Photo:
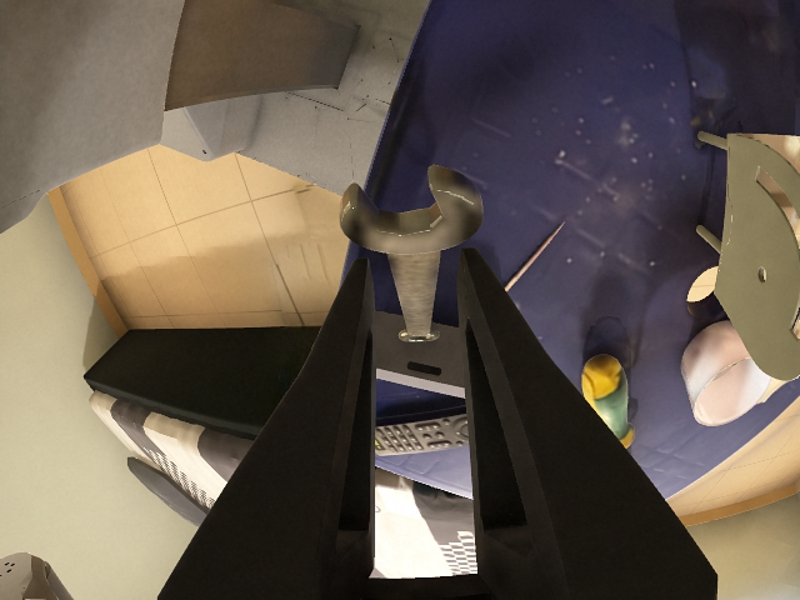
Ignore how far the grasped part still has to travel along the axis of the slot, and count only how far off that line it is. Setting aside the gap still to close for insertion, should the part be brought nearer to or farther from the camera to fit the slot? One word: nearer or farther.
nearer
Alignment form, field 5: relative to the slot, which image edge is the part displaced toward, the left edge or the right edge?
Left edge
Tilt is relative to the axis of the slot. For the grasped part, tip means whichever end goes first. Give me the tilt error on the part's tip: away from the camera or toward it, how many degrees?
Away from the camera, 13.8°
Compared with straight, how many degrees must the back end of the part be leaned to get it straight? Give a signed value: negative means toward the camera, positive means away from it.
+13.8°
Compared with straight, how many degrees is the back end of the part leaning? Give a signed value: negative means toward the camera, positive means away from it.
-13.8°
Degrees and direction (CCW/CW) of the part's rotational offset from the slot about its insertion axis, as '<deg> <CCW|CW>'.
15.9 CCW
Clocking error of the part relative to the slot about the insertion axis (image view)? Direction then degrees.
CCW 15.9 deg
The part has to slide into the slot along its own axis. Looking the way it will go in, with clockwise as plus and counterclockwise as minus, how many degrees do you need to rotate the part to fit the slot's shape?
+15.9°
